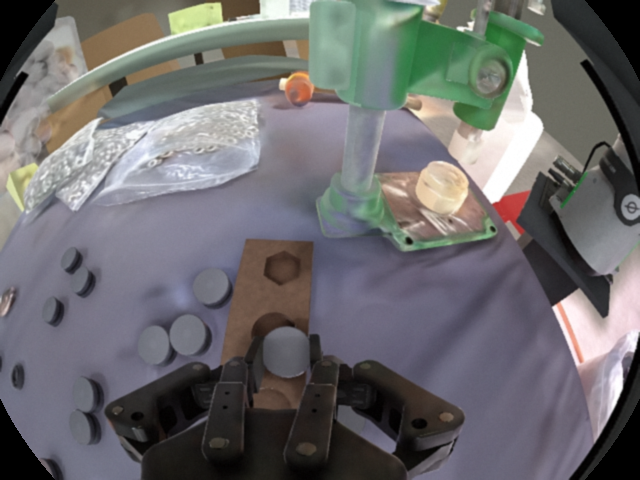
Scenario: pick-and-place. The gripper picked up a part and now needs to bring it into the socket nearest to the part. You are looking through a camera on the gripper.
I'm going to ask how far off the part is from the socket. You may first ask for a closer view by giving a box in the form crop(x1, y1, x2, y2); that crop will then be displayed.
crop(220, 260, 370, 410)
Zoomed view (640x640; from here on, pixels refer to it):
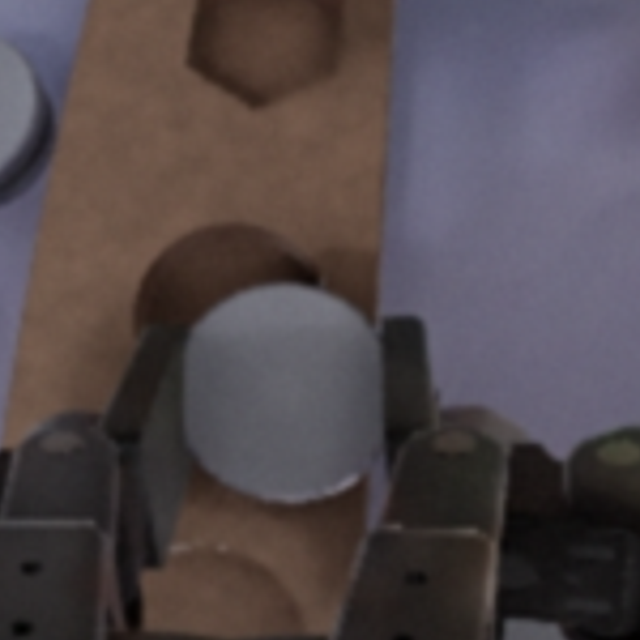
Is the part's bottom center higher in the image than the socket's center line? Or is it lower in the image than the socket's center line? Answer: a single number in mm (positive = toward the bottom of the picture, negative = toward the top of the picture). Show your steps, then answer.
Bottom at (293, 401), socket at (230, 315)
Gap along the axis ≈ 4.4 mm
Pushed straight in, it lands at (295, 405)
Its miss has a component of 87.2 px toward the bottom of the picture
Scale that way ≈ 5.59 px/mm
Offset = 87.2 / 5.59 = 15.6 mm
So: 15.6
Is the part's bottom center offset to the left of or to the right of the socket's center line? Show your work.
Bottom at (293, 401), socket at (230, 315)
Gap along the axis ≈ 4.4 mm
Pushed straight in, it lands at (295, 405)
Its miss has a component of 69.8 px right
Scale that way ≈ 5.84 px/mm
Offset = 69.8 / 5.84 = 12.0 mm
So: Right
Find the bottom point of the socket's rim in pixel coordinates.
(224, 412)
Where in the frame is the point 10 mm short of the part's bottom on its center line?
(287, 394)
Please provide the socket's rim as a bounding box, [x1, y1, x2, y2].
[132, 222, 331, 412]
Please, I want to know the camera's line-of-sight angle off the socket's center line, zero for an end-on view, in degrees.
17°
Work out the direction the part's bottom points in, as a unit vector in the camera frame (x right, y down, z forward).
[-0.02, 0.54, 0.84]
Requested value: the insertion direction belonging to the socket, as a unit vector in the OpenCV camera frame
[-0.03, 0.60, 0.80]
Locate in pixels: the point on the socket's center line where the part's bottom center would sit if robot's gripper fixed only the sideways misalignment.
(227, 308)
